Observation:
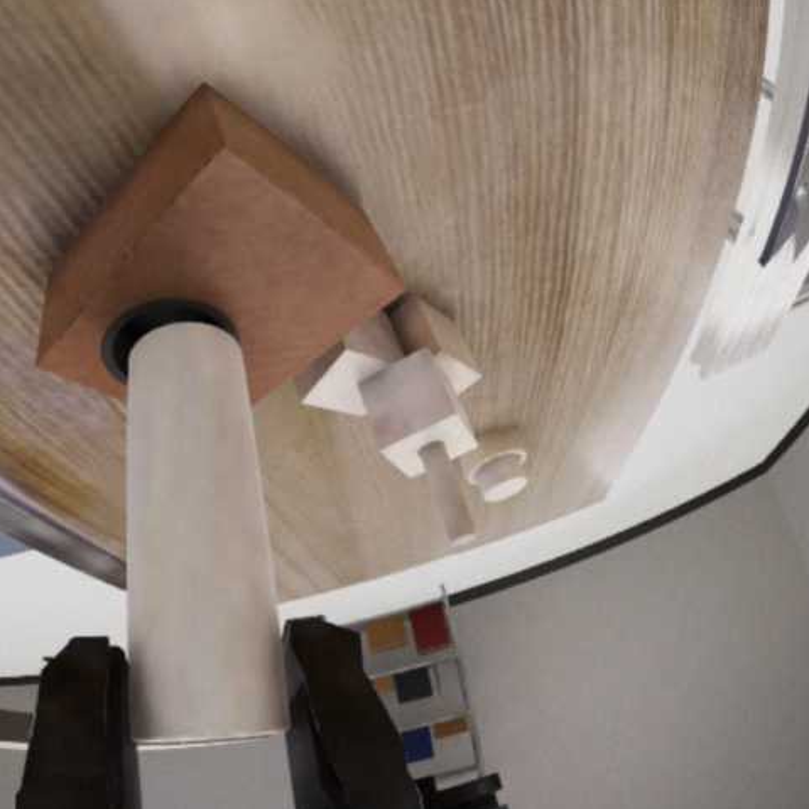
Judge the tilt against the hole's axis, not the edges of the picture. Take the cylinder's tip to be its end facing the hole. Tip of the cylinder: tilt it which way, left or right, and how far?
1.7° to the left
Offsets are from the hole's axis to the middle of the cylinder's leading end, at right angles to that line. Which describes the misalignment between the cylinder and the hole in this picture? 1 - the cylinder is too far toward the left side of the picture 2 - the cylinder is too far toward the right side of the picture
2
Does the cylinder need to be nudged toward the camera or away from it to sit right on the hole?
Away from it
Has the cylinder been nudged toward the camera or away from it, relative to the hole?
Toward it
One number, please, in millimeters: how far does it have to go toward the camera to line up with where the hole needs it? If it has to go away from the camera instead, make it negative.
-3 mm
